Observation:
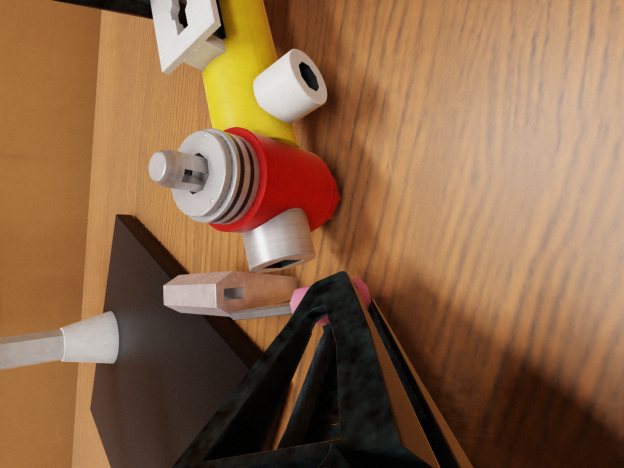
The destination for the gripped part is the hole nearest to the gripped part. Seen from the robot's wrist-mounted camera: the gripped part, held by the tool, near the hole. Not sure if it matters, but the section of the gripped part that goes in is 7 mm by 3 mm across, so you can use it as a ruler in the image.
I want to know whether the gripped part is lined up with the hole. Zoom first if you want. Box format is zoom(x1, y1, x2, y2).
zoom(190, 270, 290, 370)
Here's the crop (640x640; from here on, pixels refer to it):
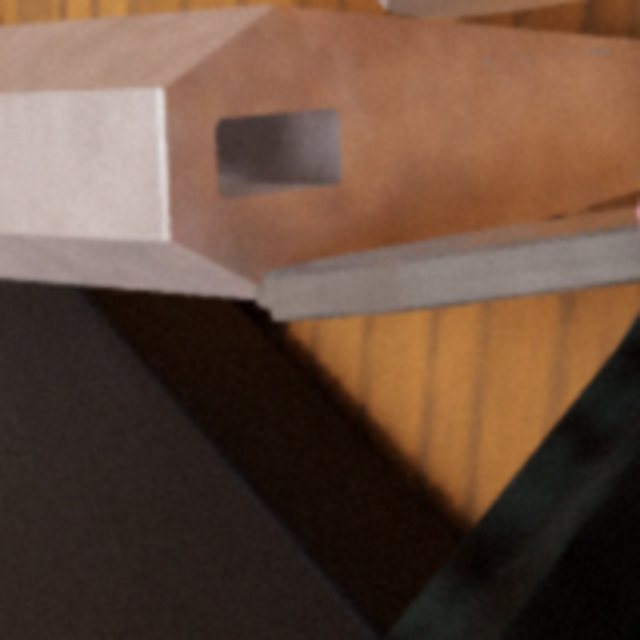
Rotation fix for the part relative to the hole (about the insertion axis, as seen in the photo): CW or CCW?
CW
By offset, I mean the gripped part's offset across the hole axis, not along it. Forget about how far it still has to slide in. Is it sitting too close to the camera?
Yes
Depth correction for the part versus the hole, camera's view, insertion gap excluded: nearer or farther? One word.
farther
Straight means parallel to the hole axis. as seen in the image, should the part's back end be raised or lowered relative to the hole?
it should be lowered.
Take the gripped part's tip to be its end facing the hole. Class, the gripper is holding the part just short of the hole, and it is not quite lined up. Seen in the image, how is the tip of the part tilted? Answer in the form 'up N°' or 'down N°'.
down 7°
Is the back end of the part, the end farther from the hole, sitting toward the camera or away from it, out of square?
Away from it
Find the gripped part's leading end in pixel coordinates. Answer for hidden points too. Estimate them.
(260, 296)
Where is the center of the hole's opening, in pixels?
(279, 152)
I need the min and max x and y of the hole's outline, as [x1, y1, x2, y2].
[214, 107, 342, 199]
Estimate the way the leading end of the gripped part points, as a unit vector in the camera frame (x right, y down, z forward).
[-0.75, 0.22, 0.63]
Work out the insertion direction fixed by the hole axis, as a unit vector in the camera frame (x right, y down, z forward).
[-0.67, 0.11, 0.73]
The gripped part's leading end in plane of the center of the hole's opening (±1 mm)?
yes
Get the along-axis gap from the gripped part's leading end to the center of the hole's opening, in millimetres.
0.2 mm
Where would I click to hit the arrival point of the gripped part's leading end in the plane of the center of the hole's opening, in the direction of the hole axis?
(258, 296)
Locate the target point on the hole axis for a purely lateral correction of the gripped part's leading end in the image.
(281, 152)
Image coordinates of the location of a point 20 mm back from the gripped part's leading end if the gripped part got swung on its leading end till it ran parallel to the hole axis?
(450, 312)
